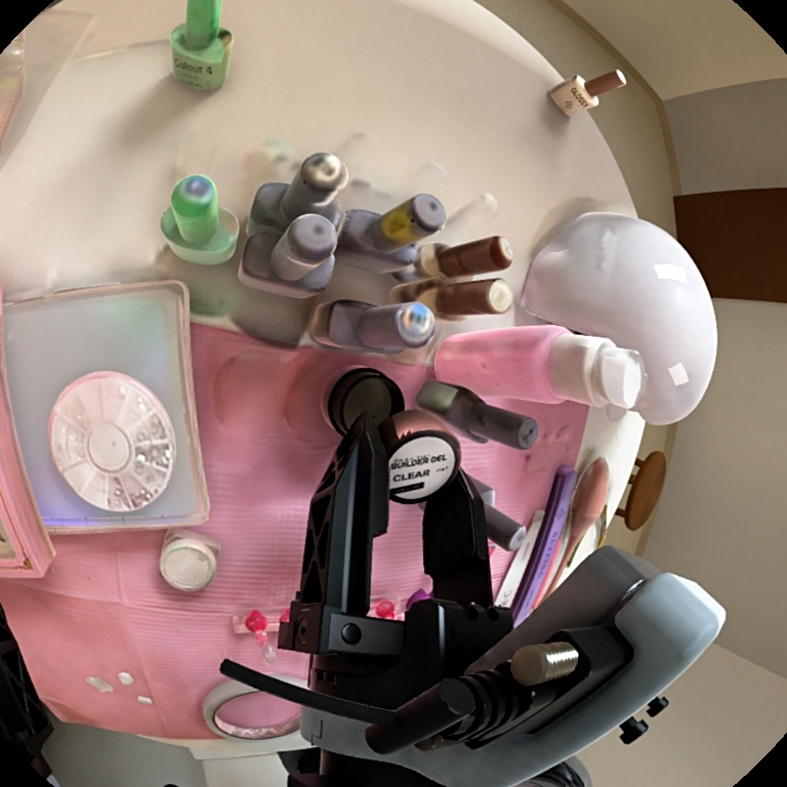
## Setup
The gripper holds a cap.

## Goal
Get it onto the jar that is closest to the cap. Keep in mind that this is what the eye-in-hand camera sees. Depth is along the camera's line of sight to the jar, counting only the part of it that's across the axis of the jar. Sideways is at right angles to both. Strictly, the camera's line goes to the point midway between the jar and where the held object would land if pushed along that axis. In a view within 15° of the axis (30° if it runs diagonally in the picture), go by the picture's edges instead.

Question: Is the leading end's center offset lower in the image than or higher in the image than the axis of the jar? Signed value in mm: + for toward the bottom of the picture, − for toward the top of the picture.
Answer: 7.5

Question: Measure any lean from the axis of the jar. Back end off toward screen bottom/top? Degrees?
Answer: Toward screen bottom, 16°

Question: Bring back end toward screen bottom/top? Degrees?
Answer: Toward screen top, 16°

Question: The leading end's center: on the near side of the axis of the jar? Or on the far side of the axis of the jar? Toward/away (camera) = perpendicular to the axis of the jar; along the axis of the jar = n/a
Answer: Far side
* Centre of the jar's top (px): [373, 410]
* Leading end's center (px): [407, 448]
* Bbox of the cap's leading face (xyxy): [364, 409, 447, 484]
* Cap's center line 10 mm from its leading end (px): [415, 461]
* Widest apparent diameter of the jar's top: 71 px
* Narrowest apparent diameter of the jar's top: 63 px
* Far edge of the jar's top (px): [400, 425]
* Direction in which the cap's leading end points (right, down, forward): [-0.30, -0.40, 0.87]
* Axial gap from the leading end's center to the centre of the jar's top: 22.8 mm
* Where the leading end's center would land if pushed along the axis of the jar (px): [384, 434]
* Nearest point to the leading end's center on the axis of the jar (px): [396, 421]
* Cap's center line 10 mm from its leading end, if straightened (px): [419, 456]
